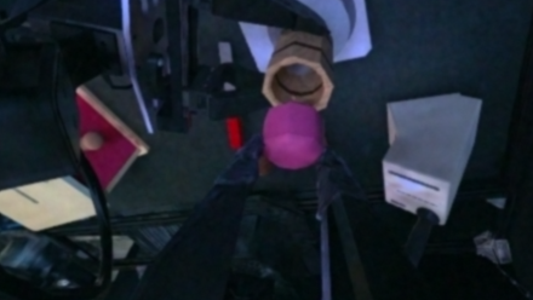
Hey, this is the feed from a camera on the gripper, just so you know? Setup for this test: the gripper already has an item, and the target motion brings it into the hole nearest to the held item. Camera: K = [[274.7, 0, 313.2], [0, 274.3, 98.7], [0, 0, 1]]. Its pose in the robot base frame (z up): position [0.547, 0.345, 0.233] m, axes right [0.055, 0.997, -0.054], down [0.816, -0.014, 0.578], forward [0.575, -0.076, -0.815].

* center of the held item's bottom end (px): [294, 113]
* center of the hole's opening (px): [297, 88]
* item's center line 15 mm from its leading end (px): [293, 139]
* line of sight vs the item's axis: 54°
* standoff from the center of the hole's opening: 36.4 mm
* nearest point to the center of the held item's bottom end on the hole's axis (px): [290, 127]
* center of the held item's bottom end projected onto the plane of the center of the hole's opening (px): [301, 75]
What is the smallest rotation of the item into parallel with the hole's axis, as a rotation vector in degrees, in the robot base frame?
[1, -16, 0]
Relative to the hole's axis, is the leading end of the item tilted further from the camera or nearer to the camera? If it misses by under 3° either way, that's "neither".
nearer
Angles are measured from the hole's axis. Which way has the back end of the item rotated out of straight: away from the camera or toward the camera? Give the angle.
Away from the camera, 15°
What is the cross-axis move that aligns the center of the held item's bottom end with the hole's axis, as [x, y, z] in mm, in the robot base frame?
[9.3, -3.2, 0.0]
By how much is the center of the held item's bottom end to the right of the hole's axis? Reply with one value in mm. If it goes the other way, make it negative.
0.9
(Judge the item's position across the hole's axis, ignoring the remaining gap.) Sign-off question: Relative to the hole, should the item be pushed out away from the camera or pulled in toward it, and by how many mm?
Out away from the camera, 9.8 mm
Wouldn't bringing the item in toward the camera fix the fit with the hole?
No
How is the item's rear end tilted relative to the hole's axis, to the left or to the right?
right
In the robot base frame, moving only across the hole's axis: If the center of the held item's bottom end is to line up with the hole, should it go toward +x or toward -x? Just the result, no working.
+x
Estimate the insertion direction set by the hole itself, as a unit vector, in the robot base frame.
[0.00, 0.00, -1.00]
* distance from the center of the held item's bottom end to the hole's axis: 9.9 mm
